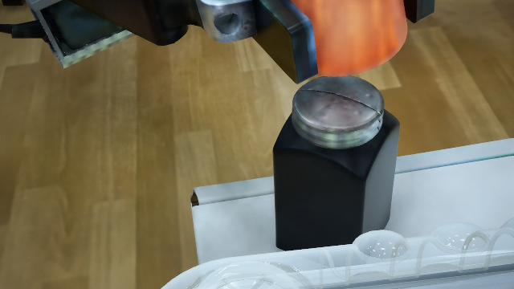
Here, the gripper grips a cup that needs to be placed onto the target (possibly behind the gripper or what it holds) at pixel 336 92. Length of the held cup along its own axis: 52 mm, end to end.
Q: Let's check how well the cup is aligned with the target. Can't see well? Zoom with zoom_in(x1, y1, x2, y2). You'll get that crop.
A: zoom_in(240, 0, 420, 180)
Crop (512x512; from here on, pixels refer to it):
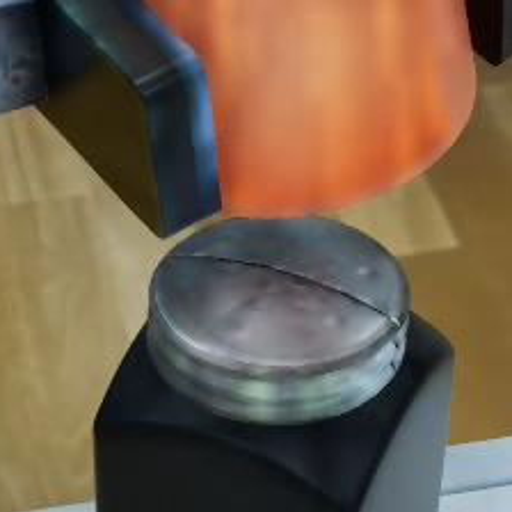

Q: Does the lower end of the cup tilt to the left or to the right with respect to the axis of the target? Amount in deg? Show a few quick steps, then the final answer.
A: Lower end at (287, 97)
10 mm back along its center line: (280, 24)
If it were straight, that would be at (288, 16)
The difference has a component of 7.9 px to the left
At about 9.37 px/mm, that's 7.9 / 9.37 = 0.8 mm
Its top leans asin(0.8 / 10) = 5° that way, so its lower end points to the right
=> 5° right

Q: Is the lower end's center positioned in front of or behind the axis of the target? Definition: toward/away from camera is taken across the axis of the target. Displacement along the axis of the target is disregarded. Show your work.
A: Lower end at (287, 97), target at (273, 263)
Gap along the axis ≈ 23.4 mm
Pushed straight on, it lands at (286, 268)
Its miss has a component of 5.5 px toward the viewer
Scale that way ≈ 4.99 px/mm
Offset = 5.5 / 4.99 = 1.1 mm
=> in front

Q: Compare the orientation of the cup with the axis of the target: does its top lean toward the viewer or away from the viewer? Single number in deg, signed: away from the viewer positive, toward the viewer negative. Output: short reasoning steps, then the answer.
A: Lower end at (287, 97)
10 mm back along its center line: (280, 24)
If it were straight, that would be at (288, 16)
The difference has a component of 6.0 px toward the viewer
At about 4.66 px/mm, that's 6.0 / 4.66 = 1.3 mm
Its top leans asin(1.3 / 10) = 7° that way, so its lower end points away from the viewer
=> -7

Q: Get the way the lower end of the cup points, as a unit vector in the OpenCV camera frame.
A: [0.16, 0.68, 0.72]

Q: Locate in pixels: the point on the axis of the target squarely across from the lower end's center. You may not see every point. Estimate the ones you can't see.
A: (273, 91)
